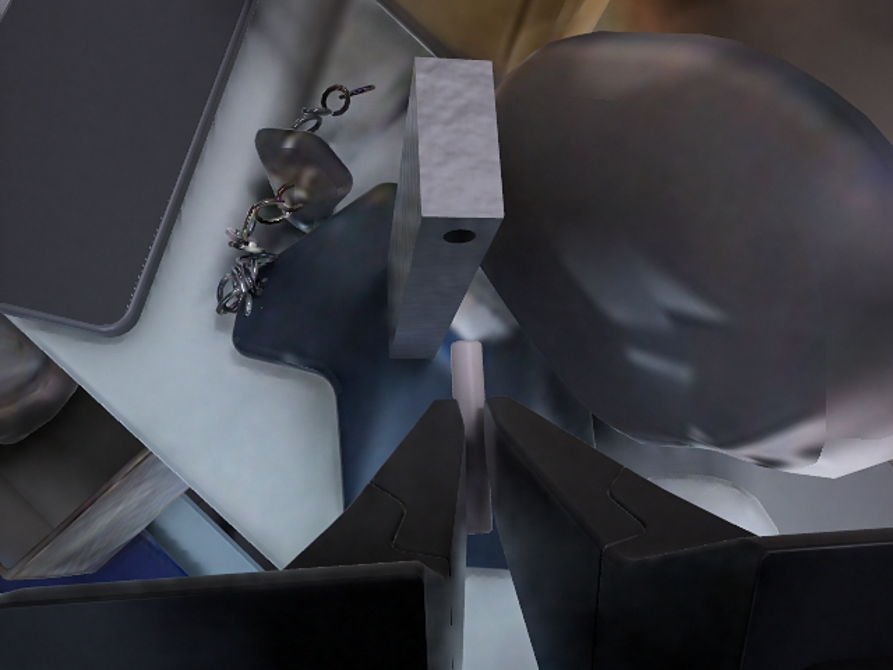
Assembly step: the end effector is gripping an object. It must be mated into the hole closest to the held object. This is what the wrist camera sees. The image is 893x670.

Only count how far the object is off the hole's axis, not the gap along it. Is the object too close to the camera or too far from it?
Too far
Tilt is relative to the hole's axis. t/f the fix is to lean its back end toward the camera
true
